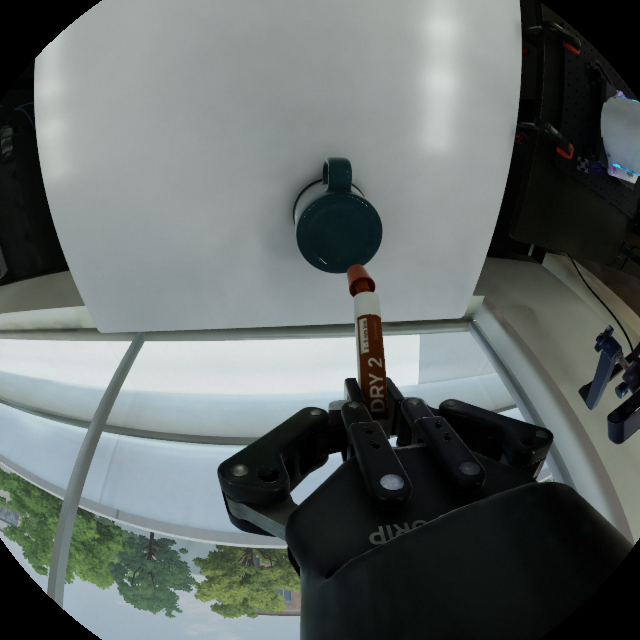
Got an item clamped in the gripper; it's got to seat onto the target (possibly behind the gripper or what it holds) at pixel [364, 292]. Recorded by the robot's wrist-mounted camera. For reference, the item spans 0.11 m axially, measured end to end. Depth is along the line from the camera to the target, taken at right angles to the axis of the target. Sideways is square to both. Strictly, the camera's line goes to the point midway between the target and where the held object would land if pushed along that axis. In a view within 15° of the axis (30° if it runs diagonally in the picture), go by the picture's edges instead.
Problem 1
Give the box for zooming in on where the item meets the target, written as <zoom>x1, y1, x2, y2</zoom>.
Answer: <zoom>330, 250, 430, 350</zoom>
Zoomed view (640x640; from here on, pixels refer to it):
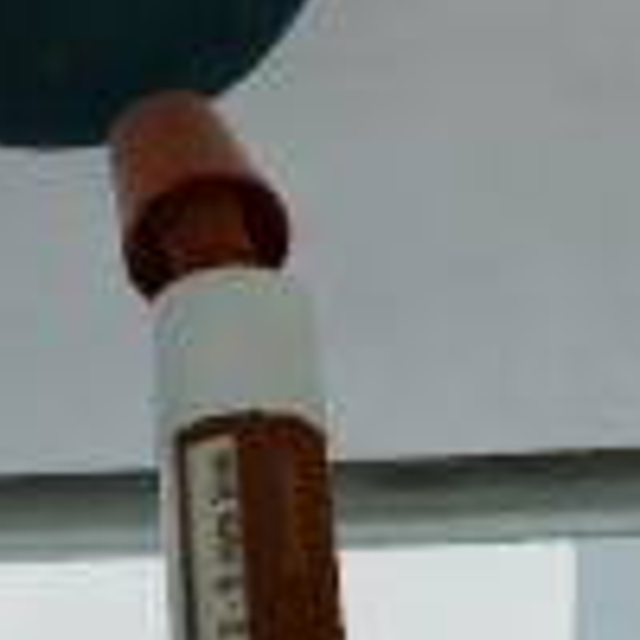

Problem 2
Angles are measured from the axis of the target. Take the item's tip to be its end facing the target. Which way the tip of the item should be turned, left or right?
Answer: It should be turned to the left.

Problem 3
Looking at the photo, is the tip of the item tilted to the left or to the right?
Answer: To the right.

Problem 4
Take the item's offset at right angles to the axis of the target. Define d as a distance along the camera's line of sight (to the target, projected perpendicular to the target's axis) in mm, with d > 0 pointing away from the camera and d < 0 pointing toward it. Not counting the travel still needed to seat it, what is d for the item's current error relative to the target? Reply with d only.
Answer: 1.5

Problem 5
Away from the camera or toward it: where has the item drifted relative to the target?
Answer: Away from it

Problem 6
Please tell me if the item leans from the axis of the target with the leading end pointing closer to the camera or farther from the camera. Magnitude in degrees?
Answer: Closer, 21°

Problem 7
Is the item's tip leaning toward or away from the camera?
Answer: It's leaning toward the camera.

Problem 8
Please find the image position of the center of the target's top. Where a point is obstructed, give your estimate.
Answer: (218, 272)

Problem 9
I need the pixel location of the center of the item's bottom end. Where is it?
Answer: (229, 308)

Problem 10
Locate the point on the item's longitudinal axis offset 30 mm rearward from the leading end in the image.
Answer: (254, 574)

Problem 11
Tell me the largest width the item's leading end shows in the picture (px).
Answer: 168 px

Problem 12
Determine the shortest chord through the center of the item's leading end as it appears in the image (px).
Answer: 88 px

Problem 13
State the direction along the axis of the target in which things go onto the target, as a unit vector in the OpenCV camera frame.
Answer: [-0.08, -0.62, 0.78]

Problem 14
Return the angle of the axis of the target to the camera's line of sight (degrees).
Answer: 35°

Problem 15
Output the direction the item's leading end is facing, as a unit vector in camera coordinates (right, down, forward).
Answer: [0.00, -0.89, 0.46]

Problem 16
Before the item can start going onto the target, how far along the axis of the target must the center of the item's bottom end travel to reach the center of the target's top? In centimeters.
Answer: 0.46 cm

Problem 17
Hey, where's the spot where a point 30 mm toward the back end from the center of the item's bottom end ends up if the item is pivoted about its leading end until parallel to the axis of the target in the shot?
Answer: (300, 492)

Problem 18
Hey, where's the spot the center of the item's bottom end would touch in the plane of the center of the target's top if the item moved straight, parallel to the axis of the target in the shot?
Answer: (220, 284)
